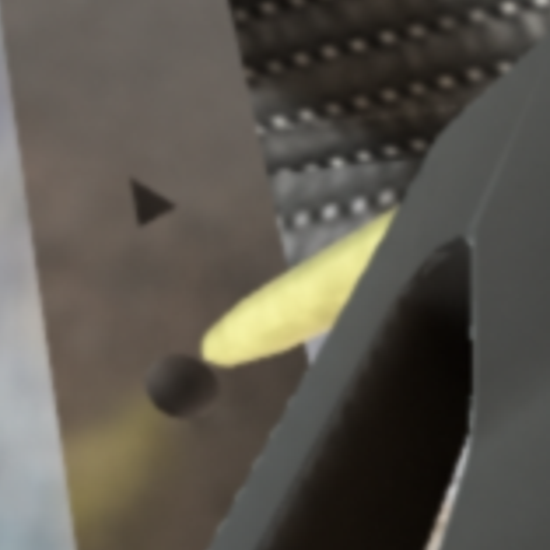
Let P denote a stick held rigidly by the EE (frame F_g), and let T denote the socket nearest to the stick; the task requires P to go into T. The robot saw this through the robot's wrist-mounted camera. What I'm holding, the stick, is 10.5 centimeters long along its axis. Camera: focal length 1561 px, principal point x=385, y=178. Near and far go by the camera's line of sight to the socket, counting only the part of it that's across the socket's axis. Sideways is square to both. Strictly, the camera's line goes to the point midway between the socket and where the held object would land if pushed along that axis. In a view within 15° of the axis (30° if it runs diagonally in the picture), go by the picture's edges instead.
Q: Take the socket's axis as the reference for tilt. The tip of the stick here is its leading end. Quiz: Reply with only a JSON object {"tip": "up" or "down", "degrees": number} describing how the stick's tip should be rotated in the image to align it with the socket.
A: {"tip": "down", "degrees": 6}
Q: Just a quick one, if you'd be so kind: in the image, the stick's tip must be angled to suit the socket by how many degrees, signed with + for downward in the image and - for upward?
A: +6°
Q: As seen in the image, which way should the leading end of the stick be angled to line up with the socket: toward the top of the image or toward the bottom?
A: bottom
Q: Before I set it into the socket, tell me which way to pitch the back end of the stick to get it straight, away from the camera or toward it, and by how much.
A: Away from the camera by 12°
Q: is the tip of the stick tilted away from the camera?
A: yes
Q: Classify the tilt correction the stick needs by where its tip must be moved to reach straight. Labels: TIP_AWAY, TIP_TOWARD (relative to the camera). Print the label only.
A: TIP_TOWARD
